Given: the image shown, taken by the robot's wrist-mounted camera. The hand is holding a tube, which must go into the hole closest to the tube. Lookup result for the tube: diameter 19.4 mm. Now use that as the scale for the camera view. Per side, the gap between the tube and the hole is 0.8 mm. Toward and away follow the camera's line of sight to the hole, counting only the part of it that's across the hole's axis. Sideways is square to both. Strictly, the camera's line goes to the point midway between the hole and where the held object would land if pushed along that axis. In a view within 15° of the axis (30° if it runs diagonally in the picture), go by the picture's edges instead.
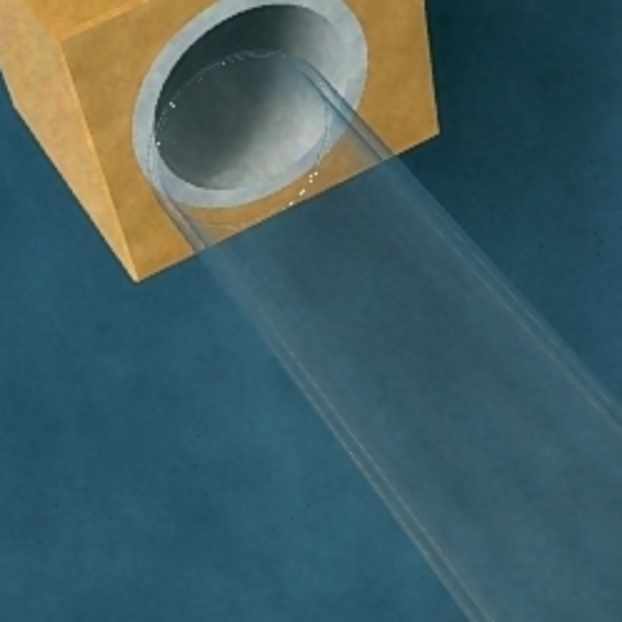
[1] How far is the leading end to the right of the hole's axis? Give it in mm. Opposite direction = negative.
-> -3.3
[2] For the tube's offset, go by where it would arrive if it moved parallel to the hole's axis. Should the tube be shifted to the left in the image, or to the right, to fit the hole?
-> It should be shifted to the right.
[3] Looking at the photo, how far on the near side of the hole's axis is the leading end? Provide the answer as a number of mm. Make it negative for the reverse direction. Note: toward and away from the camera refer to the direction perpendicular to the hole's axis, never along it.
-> +2.3
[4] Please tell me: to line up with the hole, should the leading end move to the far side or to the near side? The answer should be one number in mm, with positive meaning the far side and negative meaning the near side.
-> +2.3
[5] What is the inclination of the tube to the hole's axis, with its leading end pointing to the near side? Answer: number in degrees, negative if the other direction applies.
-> -6
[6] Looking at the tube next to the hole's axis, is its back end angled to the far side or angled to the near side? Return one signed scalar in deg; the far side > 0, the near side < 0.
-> -6
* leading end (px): (241, 141)
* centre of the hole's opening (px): (252, 100)
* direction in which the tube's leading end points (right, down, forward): [-0.48, -0.64, 0.60]
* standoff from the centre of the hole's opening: 5.5 mm
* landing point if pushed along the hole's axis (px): (215, 108)
